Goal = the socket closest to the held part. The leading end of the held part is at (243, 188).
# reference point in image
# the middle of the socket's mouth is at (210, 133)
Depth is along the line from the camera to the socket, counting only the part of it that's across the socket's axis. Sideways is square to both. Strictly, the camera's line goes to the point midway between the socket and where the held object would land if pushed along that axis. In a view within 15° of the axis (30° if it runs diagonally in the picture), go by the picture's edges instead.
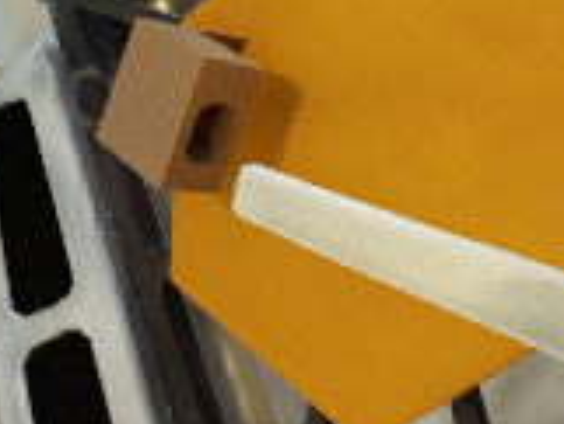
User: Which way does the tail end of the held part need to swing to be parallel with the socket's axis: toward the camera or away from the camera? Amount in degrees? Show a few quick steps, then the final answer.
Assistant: If it were straight, the held part would be seen about 43° from end-on
It's seen about 33° from end-on
Its tail end leans 43 - 33 = 10° toward the camera, so its leading end points away from the camera
Answer: away, 10 degrees
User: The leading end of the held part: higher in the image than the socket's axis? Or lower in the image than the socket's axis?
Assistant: lower
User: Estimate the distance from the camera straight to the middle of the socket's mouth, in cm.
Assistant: 31.5 cm
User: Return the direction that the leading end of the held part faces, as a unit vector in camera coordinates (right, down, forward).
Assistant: [-0.63, -0.04, 0.78]
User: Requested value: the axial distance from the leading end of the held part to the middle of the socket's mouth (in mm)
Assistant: 27.5 mm
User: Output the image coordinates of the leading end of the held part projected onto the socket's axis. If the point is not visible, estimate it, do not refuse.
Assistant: (260, 168)
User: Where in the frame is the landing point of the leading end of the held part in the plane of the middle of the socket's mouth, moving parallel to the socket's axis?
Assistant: (194, 151)
